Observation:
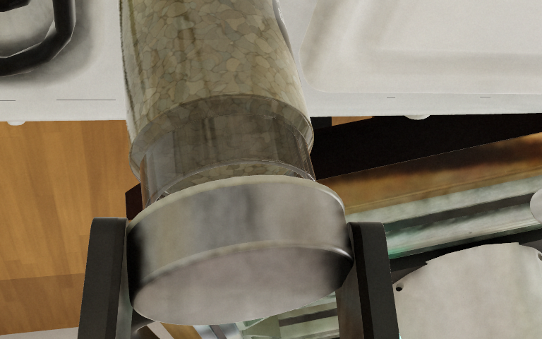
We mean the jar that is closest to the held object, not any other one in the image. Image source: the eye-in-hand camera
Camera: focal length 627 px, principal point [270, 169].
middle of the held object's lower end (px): [235, 227]
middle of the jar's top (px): [232, 209]
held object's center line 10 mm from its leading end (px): [242, 273]
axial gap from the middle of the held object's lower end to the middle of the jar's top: 7.3 mm
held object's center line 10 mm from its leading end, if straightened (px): [243, 272]
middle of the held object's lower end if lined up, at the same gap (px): [237, 238]
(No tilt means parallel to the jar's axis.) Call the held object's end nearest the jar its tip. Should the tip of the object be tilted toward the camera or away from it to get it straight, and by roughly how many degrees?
Away from the camera, 3°
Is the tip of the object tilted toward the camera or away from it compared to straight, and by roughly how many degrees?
Toward the camera, 3°
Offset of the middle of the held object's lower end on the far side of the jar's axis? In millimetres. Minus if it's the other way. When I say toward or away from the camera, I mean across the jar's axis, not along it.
-5.1
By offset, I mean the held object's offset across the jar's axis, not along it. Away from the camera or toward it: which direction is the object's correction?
Away from the camera.
